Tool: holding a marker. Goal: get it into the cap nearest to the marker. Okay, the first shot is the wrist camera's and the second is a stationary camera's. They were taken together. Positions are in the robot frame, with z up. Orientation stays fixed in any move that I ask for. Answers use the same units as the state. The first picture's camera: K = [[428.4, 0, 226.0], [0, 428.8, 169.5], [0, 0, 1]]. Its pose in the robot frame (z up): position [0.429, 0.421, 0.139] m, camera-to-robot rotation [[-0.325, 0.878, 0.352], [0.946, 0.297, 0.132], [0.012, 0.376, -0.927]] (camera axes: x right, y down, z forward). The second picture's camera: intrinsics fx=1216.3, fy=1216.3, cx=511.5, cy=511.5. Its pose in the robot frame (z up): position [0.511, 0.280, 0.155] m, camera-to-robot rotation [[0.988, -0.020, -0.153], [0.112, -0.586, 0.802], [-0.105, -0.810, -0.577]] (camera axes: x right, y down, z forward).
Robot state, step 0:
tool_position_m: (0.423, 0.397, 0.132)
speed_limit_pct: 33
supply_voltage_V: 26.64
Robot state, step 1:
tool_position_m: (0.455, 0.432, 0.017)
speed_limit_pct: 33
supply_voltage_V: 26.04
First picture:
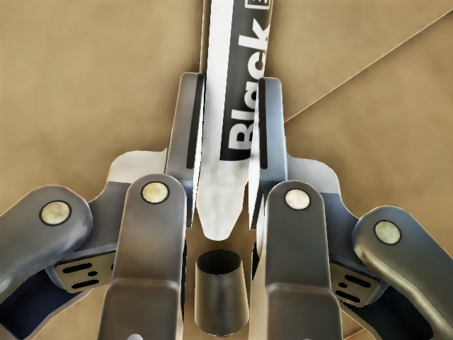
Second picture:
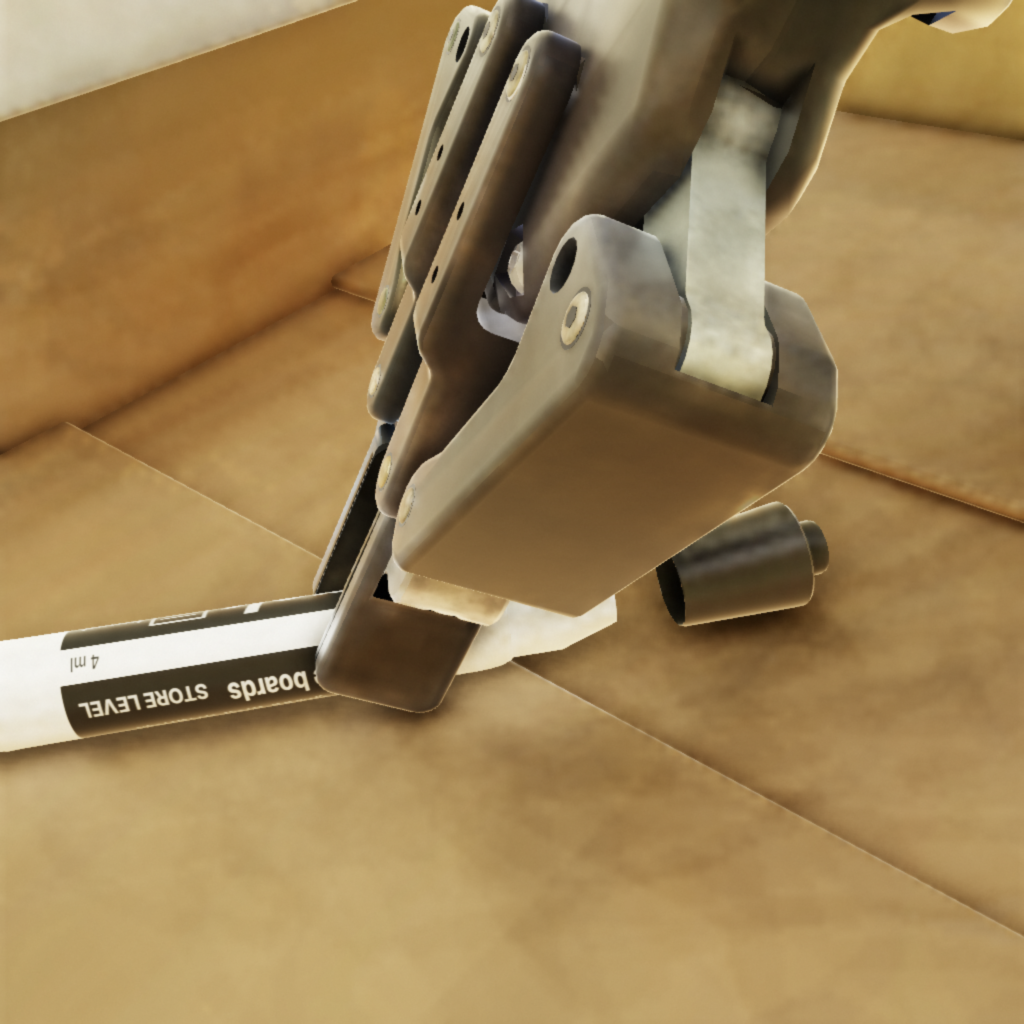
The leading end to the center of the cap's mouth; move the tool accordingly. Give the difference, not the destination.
(0.010, 0.004, 0.000)
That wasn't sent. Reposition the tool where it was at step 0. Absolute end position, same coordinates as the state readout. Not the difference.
(0.423, 0.397, 0.132)
